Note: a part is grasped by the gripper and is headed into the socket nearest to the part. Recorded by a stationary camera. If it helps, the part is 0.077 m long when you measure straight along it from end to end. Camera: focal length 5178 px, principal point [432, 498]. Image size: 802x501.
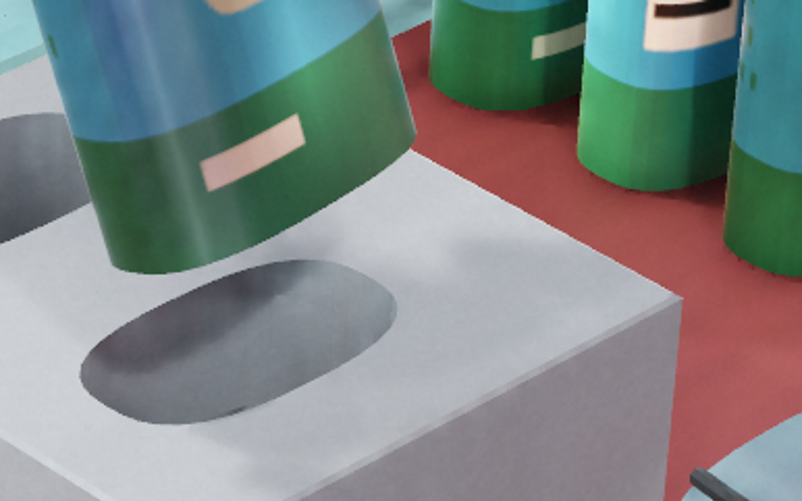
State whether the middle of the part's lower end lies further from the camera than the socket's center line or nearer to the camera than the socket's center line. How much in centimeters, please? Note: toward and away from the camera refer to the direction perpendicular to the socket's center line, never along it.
0.19 cm nearer
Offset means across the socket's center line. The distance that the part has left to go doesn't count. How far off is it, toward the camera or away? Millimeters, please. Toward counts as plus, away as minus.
+1.9 mm
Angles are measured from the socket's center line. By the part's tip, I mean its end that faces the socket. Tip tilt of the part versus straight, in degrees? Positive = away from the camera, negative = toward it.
-10°
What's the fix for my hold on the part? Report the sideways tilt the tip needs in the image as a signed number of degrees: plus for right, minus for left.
-17°
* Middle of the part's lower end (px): [264, 195]
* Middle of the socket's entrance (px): [240, 340]
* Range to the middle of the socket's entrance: 56.9 cm
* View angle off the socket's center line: 57°
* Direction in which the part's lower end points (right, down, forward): [0.25, 0.88, 0.40]
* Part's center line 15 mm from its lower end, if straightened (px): [269, 74]
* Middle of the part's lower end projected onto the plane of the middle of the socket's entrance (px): [258, 350]
